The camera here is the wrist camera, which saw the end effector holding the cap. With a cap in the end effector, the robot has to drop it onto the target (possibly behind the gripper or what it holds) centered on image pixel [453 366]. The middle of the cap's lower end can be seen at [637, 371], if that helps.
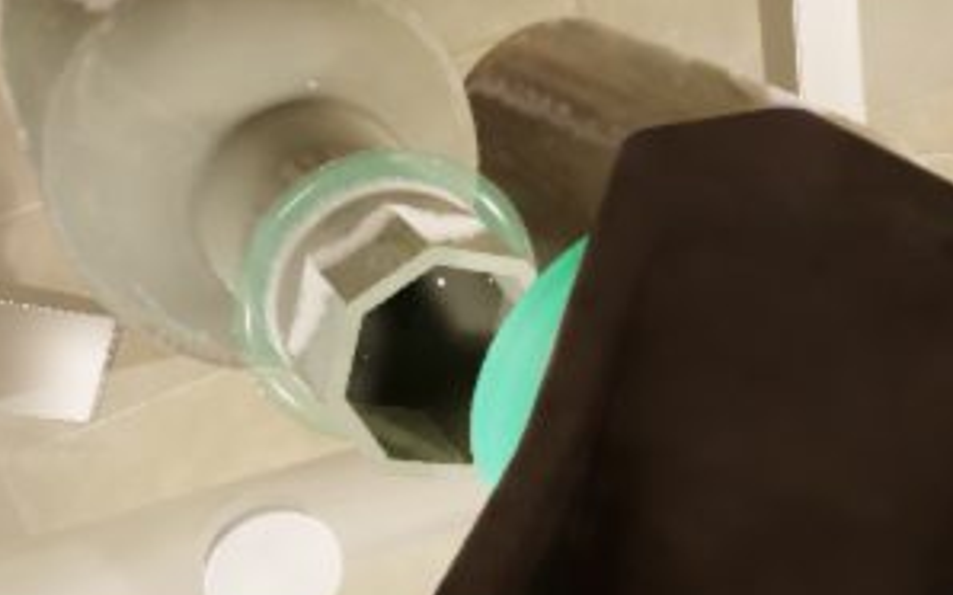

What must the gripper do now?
Swing the cap's tail end 10 degrees left and 12 degrees up in the image, pivoting on its leading end. Shift the cap 6.5 mm left and 6.2 mm down in the image. Then slide it straight on.

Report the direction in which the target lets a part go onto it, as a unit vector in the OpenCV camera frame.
[-0.44, -0.32, 0.84]

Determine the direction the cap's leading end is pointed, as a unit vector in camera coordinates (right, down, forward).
[-0.58, -0.48, 0.66]

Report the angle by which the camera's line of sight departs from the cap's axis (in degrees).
48

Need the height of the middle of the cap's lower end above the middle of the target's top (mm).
20.7

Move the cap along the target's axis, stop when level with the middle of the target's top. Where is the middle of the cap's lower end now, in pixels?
[528, 280]
